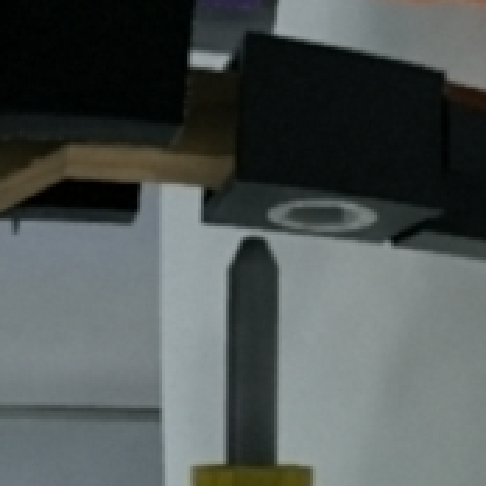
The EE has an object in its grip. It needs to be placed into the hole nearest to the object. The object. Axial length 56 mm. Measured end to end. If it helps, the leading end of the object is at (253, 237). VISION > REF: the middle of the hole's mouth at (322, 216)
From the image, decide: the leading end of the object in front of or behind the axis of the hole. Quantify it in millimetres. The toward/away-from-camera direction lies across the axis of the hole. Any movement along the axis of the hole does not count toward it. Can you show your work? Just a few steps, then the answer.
Leading end at (253, 237), hole at (322, 216)
Gap along the axis ≈ 4.1 mm
Pushed straight in, it lands at (255, 206)
Its miss has a component of 8.2 px toward the viewer
Scale that way ≈ 2.26 px/mm
Offset = 8.2 / 2.26 = 3.6 mm
Answer: in front, 3.6 mm

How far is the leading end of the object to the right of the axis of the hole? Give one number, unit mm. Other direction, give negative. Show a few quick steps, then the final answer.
Leading end at (253, 237), hole at (322, 216)
Gap along the axis ≈ 4.1 mm
Pushed straight in, it lands at (255, 206)
Its miss has a component of 67.3 px to the left
Scale that way ≈ 7.92 px/mm
Offset = 67.3 / 7.92 = 8.5 mm
Answer: -8.5

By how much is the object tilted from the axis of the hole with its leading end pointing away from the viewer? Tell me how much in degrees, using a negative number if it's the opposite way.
-1

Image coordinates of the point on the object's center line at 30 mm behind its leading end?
(251, 480)
